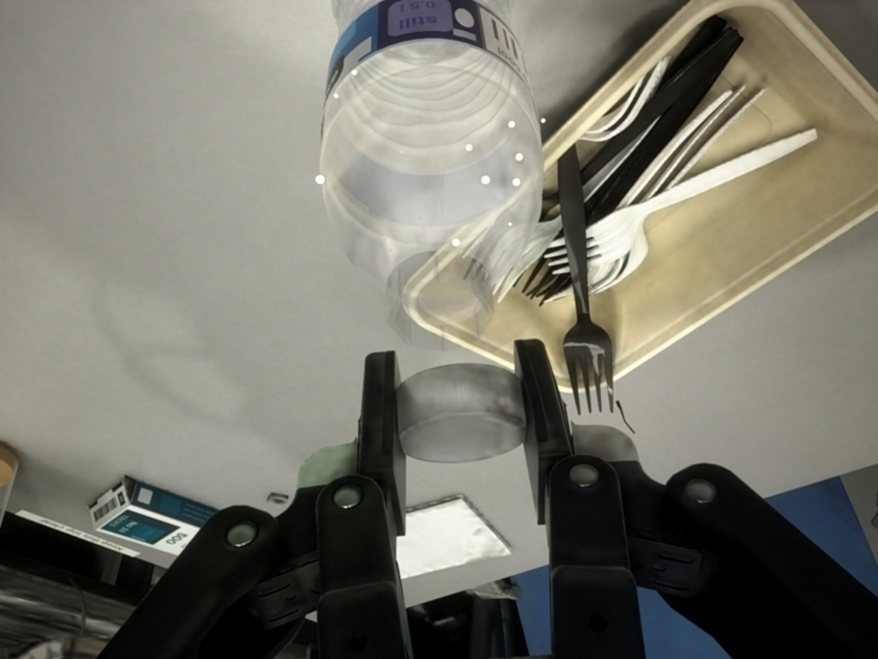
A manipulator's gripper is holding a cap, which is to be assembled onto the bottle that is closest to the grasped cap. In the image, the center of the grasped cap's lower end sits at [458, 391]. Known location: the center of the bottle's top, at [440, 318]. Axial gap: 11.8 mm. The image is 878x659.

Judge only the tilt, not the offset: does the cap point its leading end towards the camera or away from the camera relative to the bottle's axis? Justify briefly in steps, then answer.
If it were straight, the cap would be seen about 54° from end-on
It's seen about 64° from end-on
Its back end leans 64 - 54 = 10° away from the camera, so its leading end points towards the camera
Answer: towards
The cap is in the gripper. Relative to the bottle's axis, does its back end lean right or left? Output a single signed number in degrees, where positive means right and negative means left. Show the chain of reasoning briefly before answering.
Leading end at [458, 391]
10 mm back along its center line: [462, 432]
If it were straight, that would be at [460, 429]
The difference has a component of 1.2 px right
At about 4.56 px/mm, that's 1.2 / 4.56 = 0.3 mm
Its back end leans asin(0.3 / 10) = 2° that way, so its leading end points left
Answer: 2
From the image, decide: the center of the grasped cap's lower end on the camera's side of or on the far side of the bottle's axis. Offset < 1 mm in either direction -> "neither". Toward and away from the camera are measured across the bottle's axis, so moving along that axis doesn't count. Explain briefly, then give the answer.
Leading end at [458, 391], bottle at [440, 318]
Gap along the axis ≈ 11.8 mm
Pushed straight on, it lands at [455, 351]
Its miss has a component of 34.4 px away from the camera
Scale that way ≈ 2.79 px/mm
Offset = 34.4 / 2.79 = 12.3 mm
Answer: far side
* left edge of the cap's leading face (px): [393, 397]
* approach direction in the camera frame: [-0.04, -0.76, 0.65]
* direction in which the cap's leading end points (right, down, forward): [-0.07, -0.86, 0.51]
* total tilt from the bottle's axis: 10°
